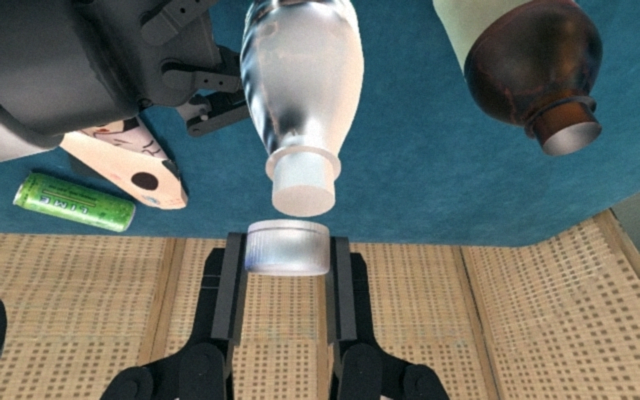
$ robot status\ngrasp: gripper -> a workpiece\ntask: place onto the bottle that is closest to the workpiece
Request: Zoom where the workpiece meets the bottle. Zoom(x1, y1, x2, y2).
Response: zoom(220, 140, 360, 280)
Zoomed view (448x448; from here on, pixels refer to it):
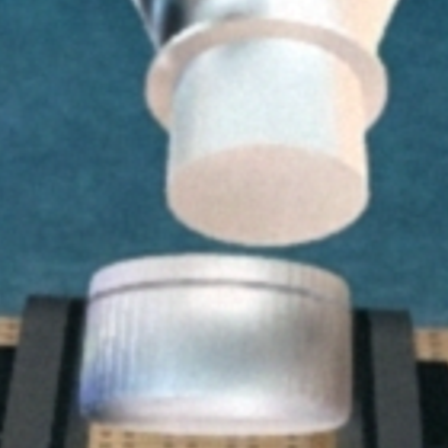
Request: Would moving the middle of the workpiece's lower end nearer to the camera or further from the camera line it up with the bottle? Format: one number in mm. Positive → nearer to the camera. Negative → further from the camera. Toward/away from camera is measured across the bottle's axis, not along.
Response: 6.7
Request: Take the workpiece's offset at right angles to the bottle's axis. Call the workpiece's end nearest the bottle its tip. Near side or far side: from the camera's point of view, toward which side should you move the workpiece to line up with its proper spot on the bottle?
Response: Near side
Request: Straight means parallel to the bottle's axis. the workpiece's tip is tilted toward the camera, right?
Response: yes
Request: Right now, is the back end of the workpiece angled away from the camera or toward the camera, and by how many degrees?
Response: Away from the camera, 13 degrees
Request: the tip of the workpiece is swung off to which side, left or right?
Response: right
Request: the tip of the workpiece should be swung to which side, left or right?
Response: left
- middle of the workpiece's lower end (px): (221, 286)
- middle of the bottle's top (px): (268, 200)
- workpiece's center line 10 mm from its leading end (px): (218, 365)
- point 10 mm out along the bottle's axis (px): (268, 272)
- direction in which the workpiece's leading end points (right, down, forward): [0.01, -0.95, 0.32]
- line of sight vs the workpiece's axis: 77°
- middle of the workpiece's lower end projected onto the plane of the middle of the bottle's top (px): (222, 226)
